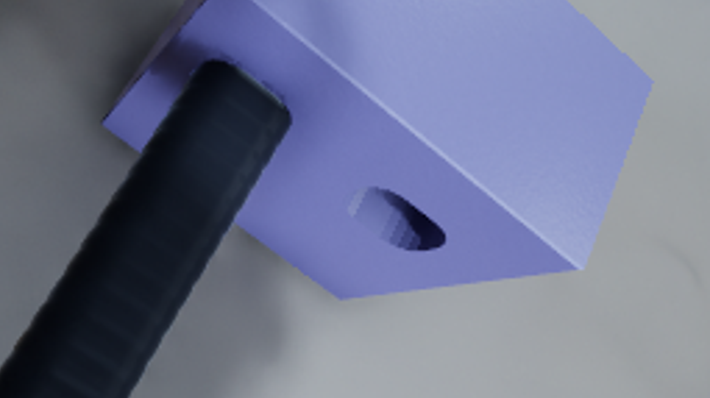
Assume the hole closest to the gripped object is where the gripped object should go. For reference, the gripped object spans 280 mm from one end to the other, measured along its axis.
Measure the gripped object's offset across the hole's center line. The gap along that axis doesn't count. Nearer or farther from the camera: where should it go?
farther
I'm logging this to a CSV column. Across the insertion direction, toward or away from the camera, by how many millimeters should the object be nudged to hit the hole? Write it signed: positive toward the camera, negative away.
-4
